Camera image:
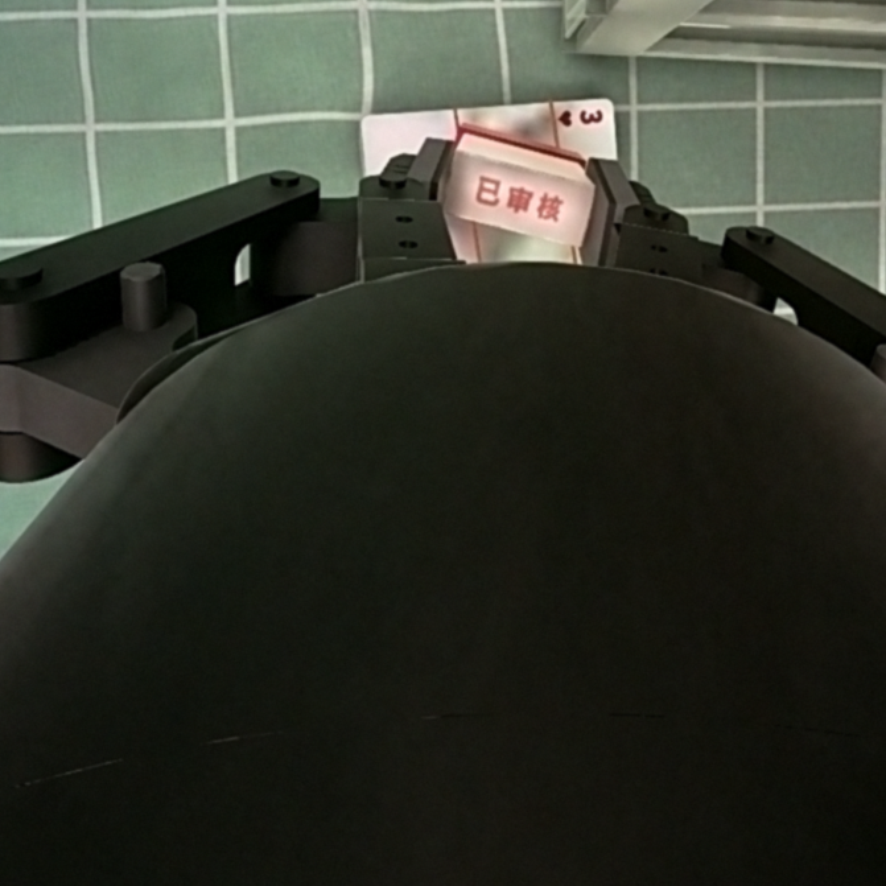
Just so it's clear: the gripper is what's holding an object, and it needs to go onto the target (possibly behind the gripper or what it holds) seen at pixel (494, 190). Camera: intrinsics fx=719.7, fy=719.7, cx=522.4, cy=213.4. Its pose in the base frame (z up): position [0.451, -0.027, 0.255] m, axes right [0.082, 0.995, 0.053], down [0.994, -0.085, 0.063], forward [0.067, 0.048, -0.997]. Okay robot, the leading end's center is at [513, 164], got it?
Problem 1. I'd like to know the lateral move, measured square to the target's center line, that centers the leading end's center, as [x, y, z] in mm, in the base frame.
[7.8, -6.4, 0.0]
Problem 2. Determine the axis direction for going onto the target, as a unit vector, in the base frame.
[0.00, 0.00, -1.00]
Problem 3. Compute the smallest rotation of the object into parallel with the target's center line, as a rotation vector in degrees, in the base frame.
[-2, -7, 0]
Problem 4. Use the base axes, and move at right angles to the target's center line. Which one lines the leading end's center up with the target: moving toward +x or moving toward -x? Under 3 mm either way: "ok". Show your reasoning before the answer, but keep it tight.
Move to the right ≈ -5.8 mm, along [0.08, 1.00, 0.00]
Move toward the bottom of the picture ≈ 8.3 mm, along [1.00, -0.08, 0.00]
x: -5.8 × 0.08 + 8.3 × 1.0 = 7.8 mm
So: +x
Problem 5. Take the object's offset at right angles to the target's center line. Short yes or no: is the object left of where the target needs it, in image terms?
No
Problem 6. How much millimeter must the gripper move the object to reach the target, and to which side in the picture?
5.8 mm to the left
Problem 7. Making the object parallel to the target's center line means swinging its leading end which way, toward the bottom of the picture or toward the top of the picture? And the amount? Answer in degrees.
down, 7 degrees
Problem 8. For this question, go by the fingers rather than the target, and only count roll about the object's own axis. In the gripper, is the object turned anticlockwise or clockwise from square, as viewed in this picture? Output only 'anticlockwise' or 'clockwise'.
clockwise
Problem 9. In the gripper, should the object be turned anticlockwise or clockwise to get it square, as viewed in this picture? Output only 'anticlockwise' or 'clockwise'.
anticlockwise
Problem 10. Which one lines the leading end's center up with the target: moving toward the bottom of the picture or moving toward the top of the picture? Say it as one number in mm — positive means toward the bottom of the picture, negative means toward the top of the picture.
8.3
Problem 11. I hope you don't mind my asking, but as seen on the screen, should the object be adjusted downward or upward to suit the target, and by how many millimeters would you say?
Downward, 8.3 mm
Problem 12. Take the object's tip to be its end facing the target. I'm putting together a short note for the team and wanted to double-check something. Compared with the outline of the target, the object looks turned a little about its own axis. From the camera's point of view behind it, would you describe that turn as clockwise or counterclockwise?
Clockwise
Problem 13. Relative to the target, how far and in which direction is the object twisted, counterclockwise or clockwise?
It's twisted 19° clockwise.
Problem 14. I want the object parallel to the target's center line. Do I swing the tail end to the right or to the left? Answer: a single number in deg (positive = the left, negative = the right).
-1
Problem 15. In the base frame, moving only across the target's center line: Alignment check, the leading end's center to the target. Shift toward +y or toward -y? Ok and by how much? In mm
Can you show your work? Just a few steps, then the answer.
Move to the right ≈ -5.8 mm, along [0.08, 1.00, 0.00]
Move toward the bottom of the picture ≈ 8.3 mm, along [1.00, -0.08, 0.00]
y: -5.8 × 1.0 + 8.3 × -0.08 = -6.5 mm
So: -y, 6.5 mm
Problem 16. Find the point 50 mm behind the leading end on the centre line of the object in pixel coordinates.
[517, 189]
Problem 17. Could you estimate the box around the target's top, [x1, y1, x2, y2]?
[359, 94, 625, 286]
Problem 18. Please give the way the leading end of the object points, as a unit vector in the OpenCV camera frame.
[-0.03, -0.19, 0.98]
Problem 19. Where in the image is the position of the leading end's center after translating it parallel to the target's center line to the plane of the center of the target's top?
[511, 165]
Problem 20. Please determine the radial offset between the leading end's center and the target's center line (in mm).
10.1 mm
